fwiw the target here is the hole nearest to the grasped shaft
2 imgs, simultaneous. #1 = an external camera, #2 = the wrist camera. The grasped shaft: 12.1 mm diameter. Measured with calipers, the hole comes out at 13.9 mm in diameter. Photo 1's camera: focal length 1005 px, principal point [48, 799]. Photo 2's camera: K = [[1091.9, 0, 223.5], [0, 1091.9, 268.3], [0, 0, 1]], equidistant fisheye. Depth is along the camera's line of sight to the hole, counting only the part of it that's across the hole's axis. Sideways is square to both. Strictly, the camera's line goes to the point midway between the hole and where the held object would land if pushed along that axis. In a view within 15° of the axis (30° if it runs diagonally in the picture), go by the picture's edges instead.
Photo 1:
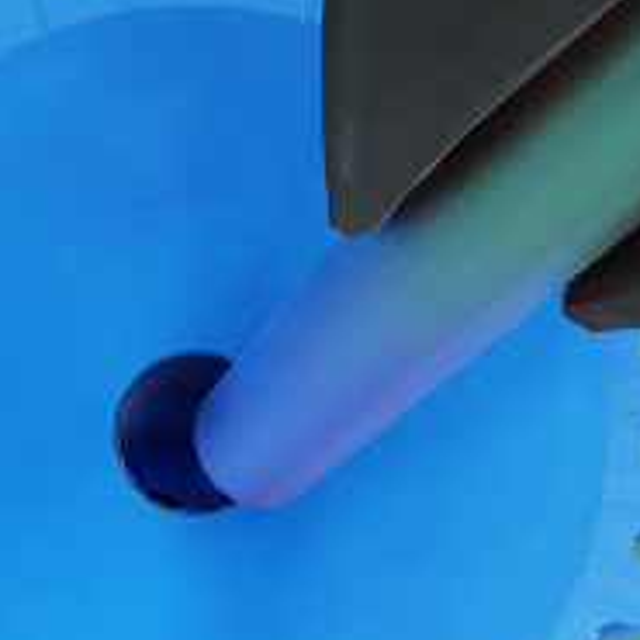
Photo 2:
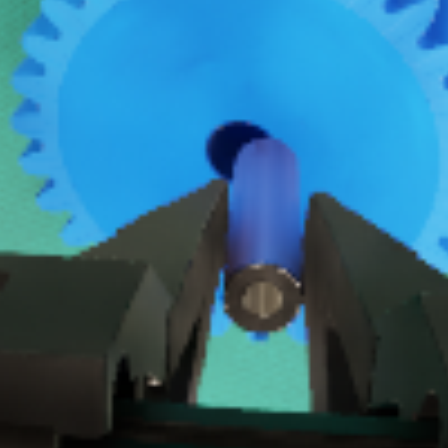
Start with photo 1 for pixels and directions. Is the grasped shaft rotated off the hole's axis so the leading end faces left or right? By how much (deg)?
left, 8°
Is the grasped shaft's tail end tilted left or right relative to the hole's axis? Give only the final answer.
right
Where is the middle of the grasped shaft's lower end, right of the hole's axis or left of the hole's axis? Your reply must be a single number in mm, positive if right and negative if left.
5.3
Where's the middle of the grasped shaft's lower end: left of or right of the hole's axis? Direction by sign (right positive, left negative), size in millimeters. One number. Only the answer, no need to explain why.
5.3
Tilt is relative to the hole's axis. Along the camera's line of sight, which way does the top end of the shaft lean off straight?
Away from the camera
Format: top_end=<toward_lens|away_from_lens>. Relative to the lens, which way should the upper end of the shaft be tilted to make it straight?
top_end=toward_lens
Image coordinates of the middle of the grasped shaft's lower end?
[256, 443]
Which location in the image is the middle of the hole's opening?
[194, 433]
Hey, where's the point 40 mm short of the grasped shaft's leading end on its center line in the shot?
[598, 106]
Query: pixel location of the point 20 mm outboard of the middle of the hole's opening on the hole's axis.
[235, 344]
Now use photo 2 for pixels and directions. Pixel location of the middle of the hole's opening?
[242, 154]
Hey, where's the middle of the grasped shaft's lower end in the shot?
[266, 166]
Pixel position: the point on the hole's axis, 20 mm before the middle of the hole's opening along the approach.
[218, 212]
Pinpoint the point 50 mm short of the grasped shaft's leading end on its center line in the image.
[262, 289]
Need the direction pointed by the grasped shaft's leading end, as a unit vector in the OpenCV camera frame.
[0.05, -0.45, 0.89]
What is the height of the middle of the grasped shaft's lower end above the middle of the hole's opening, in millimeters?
3.0 mm
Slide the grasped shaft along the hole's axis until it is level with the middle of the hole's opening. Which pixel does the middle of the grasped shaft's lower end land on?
[269, 158]
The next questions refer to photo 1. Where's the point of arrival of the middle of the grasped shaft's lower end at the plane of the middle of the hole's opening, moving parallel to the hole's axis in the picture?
[249, 453]
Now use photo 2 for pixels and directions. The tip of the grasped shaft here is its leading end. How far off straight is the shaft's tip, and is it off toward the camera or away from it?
14°, away from the camera
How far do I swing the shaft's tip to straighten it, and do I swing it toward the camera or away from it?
14°, toward the camera
